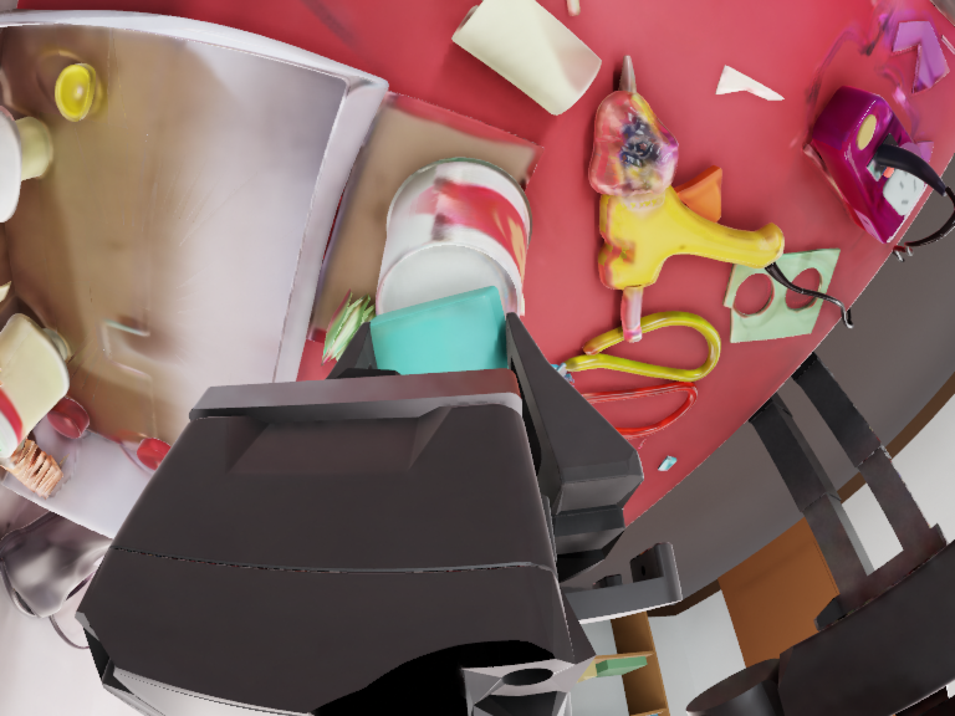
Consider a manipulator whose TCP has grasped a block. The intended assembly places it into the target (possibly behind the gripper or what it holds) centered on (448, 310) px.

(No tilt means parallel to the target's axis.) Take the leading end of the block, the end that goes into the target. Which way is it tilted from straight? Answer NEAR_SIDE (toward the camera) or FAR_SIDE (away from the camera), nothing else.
FAR_SIDE
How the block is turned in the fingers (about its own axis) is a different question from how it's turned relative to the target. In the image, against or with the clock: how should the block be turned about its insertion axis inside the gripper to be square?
with the clock
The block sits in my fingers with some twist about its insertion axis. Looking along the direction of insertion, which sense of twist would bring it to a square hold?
Clockwise
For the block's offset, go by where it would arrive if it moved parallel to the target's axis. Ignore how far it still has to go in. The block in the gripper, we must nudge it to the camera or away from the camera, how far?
To the camera, 14 mm.
